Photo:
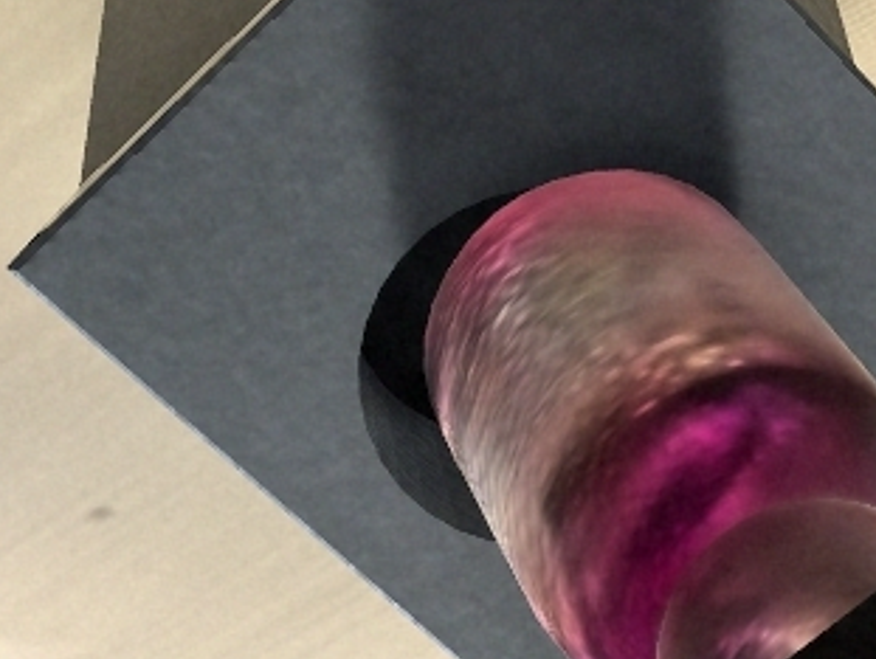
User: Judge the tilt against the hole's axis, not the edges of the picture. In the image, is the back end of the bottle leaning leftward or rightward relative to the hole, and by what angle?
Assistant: Rightward, 7°

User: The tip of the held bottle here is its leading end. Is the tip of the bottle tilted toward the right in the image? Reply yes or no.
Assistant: no

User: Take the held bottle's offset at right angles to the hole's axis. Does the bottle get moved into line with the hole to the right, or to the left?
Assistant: left

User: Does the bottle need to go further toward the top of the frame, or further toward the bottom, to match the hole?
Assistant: Further toward the bottom

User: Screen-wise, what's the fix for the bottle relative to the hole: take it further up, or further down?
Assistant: Take it further down on the screen.

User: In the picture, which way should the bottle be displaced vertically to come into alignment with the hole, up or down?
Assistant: Down

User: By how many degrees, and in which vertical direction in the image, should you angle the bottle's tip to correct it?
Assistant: 12° down

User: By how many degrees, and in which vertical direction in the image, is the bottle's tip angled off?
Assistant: 12° up
